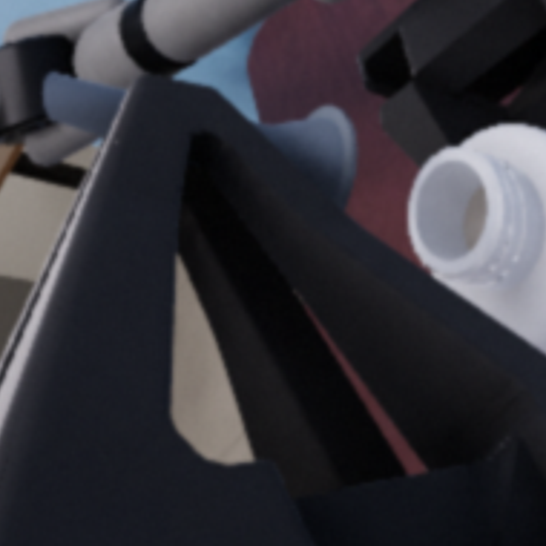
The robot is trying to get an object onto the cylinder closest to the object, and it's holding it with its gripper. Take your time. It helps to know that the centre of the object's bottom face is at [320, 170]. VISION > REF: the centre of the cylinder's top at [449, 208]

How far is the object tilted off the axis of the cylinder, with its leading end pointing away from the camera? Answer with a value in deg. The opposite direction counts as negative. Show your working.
If it were straight, the object would be seen about 56° from end-on
It's seen about 59° from end-on
Its rear end leans 59 - 56 = 3° further from the camera, so its leading end points nearer to the camera
Answer: -3
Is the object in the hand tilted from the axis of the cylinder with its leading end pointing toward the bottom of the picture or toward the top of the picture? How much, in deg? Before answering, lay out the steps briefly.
Leading end at [320, 170]
30 mm back along its center line: [162, 126]
If it were straight, that would be at [168, 121]
The difference has a component of 6.4 px toward the bottom of the picture
At about 6.66 px/mm, that's 6.4 / 6.66 = 1.0 mm
Its rear end leans asin(1.0 / 30) = 2° that way, so its leading end points toward the top of the picture
Answer: 2° up
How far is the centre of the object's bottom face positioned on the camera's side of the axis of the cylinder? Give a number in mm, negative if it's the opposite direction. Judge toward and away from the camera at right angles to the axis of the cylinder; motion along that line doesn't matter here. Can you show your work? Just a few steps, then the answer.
Leading end at [320, 170], cylinder at [449, 208]
Gap along the axis ≈ 32.1 mm
Pushed straight on, it lands at [447, 211]
Its miss has a component of 0.8 px further from the camera
Scale that way ≈ 3.81 px/mm
Offset = 0.8 / 3.81 = 0.2 mm
Answer: -0.2
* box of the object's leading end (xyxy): [287, 107, 357, 239]
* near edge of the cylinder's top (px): [499, 224]
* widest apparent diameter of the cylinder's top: 133 px
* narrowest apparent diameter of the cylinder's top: 94 px
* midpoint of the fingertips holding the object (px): [162, 107]
